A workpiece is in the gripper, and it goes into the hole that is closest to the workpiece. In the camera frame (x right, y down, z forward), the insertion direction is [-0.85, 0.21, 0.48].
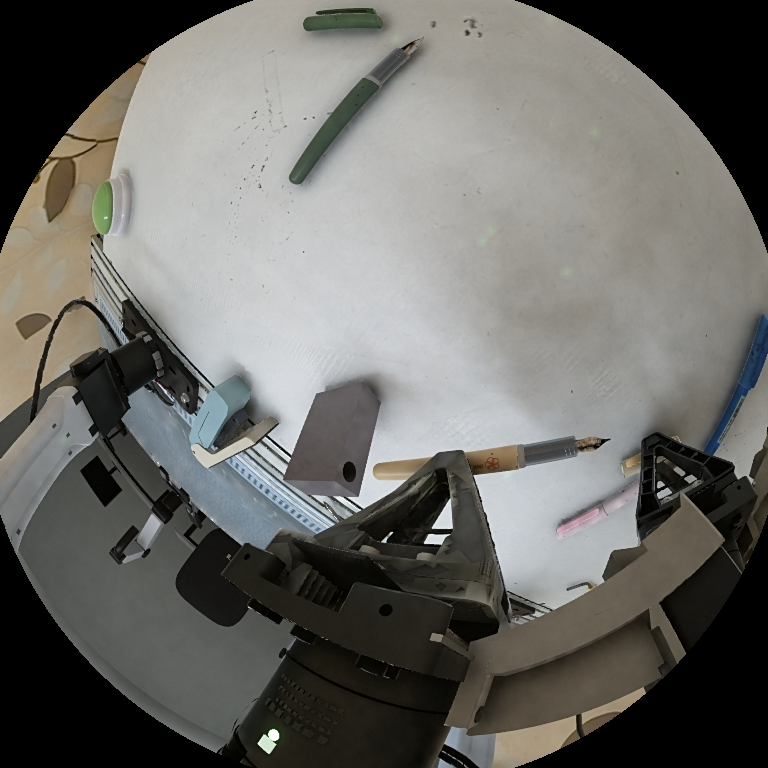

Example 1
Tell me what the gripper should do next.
Move the workpiece 0.6 mm toward the top of the picture and 8.8 mm nearer to the camera. Then guide it straight in.
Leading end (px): (374, 471)
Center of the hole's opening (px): (349, 471)
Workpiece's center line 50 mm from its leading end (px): (457, 464)
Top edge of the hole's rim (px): (349, 461)
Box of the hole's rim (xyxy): [342, 461, 356, 482]
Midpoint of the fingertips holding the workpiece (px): (454, 461)
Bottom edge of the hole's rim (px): (350, 482)
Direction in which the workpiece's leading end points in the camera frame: [-0.85, 0.21, 0.48]
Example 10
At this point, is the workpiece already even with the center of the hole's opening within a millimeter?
No
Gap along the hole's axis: 11.6 mm
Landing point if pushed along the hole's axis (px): (358, 472)
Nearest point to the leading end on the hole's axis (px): (365, 471)
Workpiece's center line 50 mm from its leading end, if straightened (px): (458, 465)
